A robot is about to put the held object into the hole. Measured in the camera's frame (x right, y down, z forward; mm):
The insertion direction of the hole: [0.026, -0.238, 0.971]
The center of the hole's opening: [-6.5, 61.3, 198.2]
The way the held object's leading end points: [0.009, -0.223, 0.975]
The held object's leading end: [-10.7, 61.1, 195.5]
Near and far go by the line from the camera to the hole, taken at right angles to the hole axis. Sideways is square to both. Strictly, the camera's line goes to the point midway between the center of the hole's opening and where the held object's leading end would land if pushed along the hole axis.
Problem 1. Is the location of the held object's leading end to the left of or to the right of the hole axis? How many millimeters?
left, 4.2 mm
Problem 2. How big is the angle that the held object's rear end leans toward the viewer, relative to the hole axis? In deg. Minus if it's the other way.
1.0
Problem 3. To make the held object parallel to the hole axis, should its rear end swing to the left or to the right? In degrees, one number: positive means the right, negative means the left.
-0.9
